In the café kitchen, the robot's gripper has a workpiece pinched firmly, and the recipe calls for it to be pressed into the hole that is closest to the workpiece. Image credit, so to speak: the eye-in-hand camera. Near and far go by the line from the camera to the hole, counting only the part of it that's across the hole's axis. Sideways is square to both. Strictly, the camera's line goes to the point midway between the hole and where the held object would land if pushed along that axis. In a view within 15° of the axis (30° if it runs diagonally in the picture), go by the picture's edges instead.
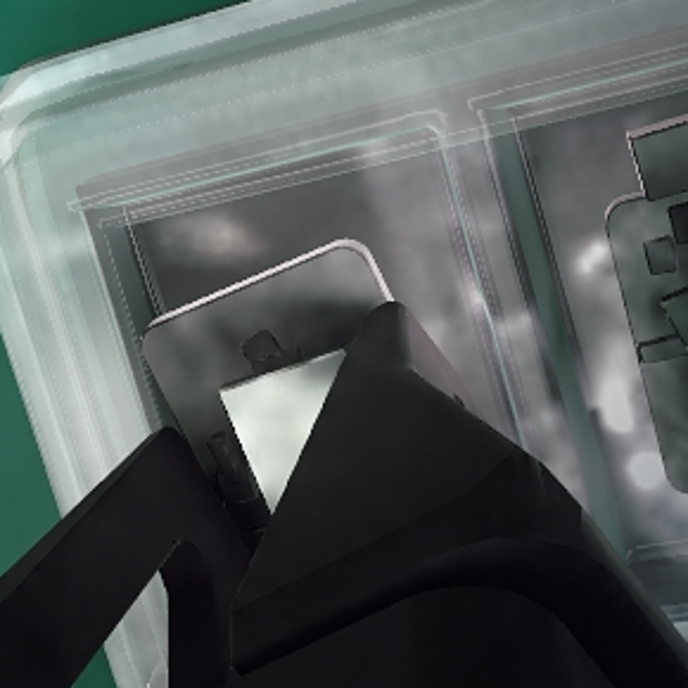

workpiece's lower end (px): [317, 423]
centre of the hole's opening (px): [324, 414]
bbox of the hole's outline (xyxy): [83, 121, 569, 668]
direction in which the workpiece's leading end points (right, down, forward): [0.21, -0.24, 0.95]
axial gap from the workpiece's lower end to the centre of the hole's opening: 8.6 mm
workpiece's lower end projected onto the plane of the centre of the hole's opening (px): [330, 396]
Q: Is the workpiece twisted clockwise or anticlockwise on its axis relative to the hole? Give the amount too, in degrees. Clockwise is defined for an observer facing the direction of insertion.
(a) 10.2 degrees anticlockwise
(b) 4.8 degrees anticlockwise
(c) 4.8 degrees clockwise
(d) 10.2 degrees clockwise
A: a
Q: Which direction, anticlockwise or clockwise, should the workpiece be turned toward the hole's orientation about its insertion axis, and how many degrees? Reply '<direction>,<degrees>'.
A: clockwise,10.2
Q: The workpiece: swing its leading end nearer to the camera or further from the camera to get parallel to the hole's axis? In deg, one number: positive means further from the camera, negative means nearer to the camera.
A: -0.1
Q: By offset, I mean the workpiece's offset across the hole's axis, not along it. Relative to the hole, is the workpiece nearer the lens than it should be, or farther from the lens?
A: Nearer
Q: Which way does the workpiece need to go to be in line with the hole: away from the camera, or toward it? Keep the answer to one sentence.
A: It needs to go away from the camera.
